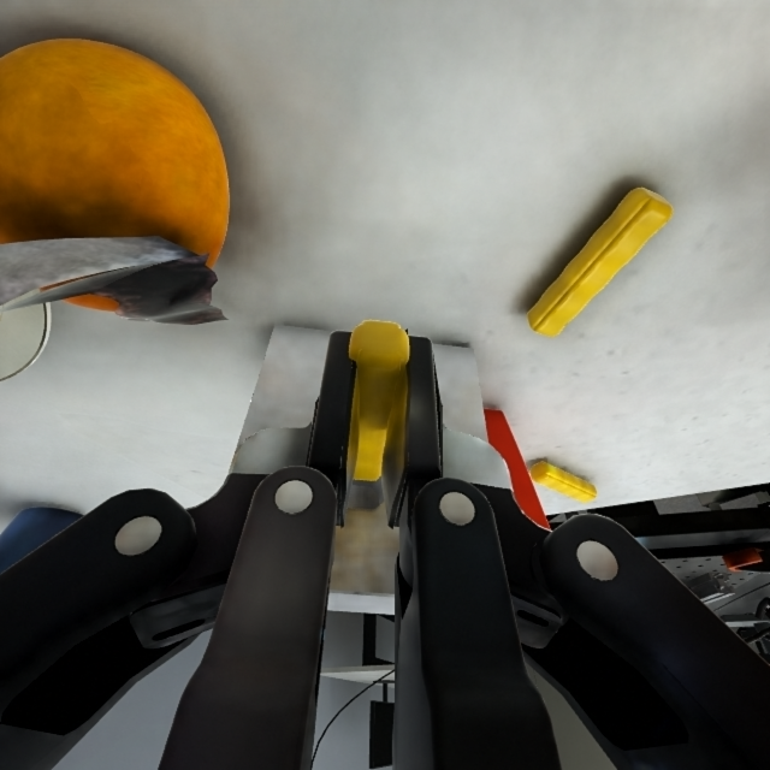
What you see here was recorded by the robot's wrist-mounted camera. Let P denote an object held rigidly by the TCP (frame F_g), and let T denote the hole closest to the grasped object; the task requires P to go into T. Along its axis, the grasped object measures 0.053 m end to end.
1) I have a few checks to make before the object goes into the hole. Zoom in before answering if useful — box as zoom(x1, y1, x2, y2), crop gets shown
zoom(270, 360, 470, 560)
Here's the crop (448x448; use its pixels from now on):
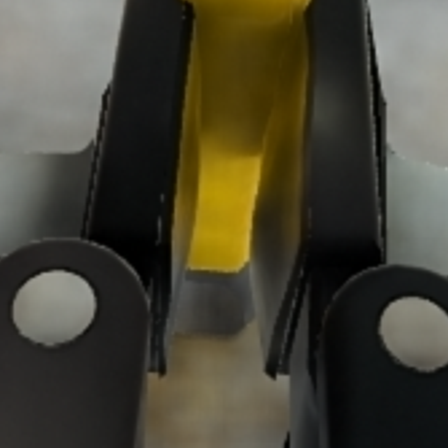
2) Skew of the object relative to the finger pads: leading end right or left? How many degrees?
0°
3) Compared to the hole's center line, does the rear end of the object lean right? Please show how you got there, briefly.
Leading end at [212, 231]
30 mm back along its center line: [230, 99]
If it were straight, that would be at [238, 98]
The difference has a component of 7.3 px left
At about 9.01 px/mm, that's 7.3 / 9.01 = 0.8 mm
Its rear end leans asin(0.8 / 30) = 2° that way, so its leading end points right
=> no
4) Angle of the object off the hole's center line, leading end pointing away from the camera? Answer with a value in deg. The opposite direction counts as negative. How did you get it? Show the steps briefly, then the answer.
If it were straight, the object would be seen about 29° from end-on
It's seen about 29° from end-on
Its rear end leans 29 - 29 = 0°
=> 0
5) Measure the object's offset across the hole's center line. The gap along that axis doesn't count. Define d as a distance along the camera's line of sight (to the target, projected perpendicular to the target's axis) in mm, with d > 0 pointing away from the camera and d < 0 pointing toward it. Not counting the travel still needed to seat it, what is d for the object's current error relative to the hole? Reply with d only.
5.6
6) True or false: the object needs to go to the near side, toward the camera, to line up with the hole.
True
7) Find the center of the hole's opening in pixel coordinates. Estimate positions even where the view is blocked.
[205, 279]
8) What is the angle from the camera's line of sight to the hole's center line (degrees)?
26°
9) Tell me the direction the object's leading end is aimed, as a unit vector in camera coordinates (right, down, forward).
[-0.11, 0.64, 0.76]
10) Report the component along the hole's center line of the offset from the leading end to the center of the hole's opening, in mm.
2.8 mm
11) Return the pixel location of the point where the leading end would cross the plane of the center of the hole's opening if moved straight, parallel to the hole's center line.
[210, 242]
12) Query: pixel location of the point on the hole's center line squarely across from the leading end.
[207, 269]
